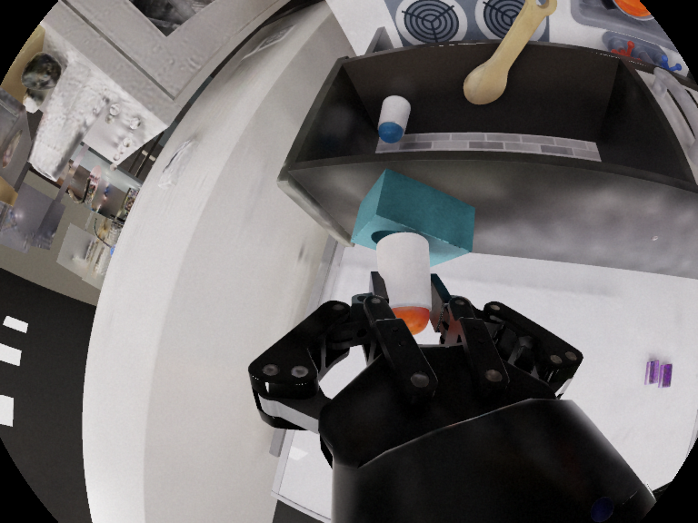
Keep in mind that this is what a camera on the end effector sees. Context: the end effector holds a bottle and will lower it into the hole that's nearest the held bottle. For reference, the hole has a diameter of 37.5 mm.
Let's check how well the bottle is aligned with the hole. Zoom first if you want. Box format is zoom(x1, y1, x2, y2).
zoom(340, 180, 530, 370)
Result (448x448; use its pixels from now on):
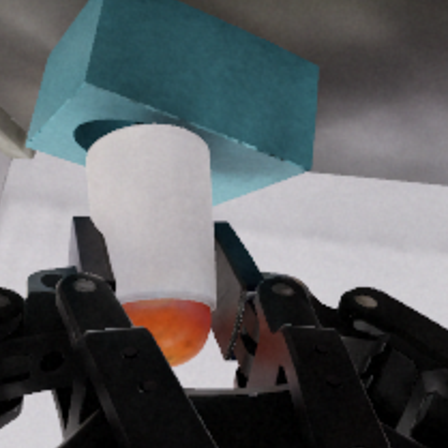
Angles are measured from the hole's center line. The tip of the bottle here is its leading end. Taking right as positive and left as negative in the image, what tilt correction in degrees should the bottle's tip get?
13°
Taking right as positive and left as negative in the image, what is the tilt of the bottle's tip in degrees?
-13°
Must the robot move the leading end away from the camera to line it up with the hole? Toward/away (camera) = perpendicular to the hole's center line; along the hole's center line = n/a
yes
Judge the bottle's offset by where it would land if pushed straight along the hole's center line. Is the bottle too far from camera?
No
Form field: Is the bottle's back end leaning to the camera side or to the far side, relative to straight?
The back end leans 9° to the camera side.
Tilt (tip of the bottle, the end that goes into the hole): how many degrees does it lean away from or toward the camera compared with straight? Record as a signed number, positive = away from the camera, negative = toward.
9°
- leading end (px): (147, 154)
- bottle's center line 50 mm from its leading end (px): (156, 330)
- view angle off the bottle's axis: 61°
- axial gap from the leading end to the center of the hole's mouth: 6 mm
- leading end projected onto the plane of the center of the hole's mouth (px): (151, 135)
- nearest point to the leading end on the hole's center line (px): (130, 165)
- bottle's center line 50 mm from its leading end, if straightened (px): (110, 331)
